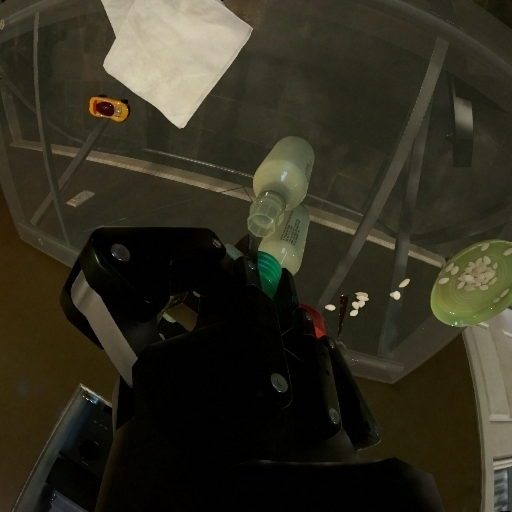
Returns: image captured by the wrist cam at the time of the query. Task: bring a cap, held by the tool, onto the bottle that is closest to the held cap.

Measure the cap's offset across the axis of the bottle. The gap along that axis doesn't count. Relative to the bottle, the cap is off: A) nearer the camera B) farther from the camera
B

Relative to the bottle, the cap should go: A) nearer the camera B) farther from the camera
A

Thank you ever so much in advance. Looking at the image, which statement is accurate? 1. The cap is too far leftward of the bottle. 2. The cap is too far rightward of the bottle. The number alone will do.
2

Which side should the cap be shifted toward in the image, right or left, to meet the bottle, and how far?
Left, 10 mm

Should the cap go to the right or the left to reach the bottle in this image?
The left
